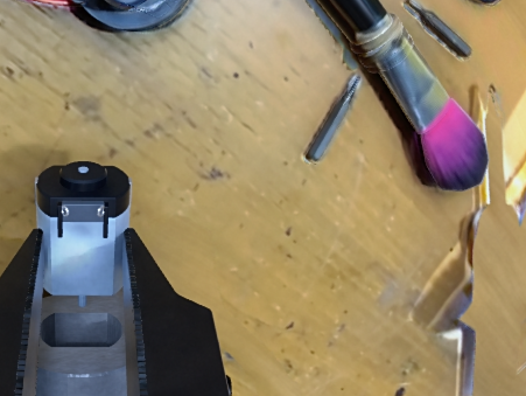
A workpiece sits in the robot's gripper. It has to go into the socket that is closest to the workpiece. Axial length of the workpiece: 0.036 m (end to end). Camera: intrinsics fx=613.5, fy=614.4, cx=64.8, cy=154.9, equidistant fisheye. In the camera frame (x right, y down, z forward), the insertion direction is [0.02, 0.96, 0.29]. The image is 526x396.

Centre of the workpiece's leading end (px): (82, 305)
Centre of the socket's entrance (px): (80, 329)
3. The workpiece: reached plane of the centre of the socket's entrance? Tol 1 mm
No
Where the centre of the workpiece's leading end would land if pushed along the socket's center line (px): (82, 336)
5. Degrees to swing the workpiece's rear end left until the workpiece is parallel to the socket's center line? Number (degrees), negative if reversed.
1
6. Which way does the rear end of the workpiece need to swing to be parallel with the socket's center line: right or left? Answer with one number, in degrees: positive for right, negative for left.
-1
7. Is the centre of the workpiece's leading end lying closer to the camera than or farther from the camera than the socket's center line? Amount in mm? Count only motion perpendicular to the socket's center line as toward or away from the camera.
3.1 mm closer
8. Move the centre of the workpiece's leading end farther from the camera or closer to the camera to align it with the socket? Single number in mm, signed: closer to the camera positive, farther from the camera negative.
-3.1
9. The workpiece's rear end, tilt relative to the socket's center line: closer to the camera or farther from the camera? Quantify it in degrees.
8 degrees closer
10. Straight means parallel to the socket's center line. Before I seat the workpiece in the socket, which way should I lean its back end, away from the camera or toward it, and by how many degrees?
Away from the camera, by 8 degrees.
